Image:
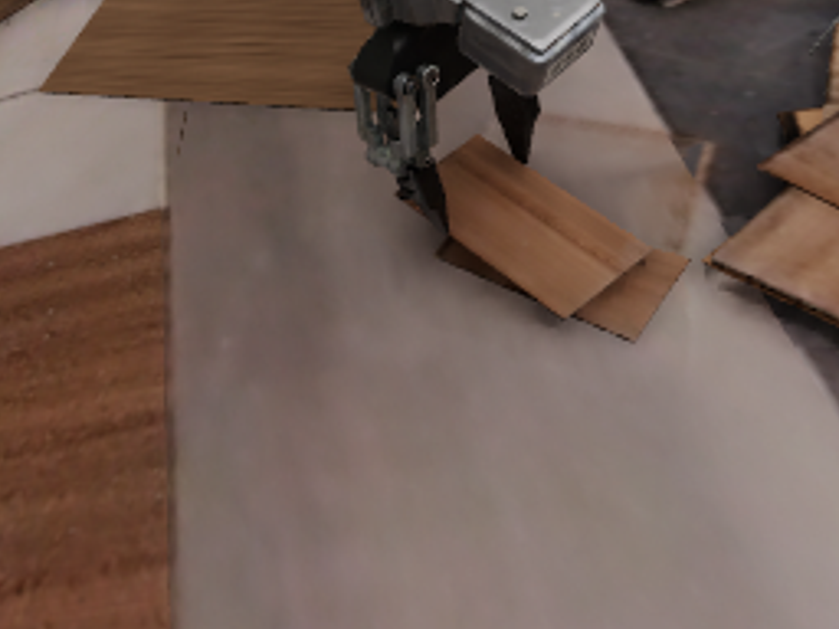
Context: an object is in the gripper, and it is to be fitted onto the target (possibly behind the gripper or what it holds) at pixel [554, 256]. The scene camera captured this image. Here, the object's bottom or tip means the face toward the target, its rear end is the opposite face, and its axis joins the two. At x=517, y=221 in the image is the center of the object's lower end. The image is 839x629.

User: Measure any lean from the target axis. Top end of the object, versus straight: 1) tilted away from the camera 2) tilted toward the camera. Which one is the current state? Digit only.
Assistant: 2
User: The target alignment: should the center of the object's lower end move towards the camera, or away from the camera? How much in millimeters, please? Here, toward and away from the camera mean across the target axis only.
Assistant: Can't tell exactly from this view: somewhere between 16 mm towards and 6 mm towards. I'd look again from closer, or from another side.
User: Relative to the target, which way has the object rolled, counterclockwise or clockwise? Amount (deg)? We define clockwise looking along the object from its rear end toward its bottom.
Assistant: clockwise, 9°
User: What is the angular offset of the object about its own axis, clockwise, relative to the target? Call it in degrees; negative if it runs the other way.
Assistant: 9
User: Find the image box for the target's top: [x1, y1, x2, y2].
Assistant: [436, 196, 688, 340]
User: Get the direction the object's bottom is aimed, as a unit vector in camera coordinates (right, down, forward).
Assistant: [0.16, 0.52, 0.84]
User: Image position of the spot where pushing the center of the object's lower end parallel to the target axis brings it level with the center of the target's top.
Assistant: x=518, y=242
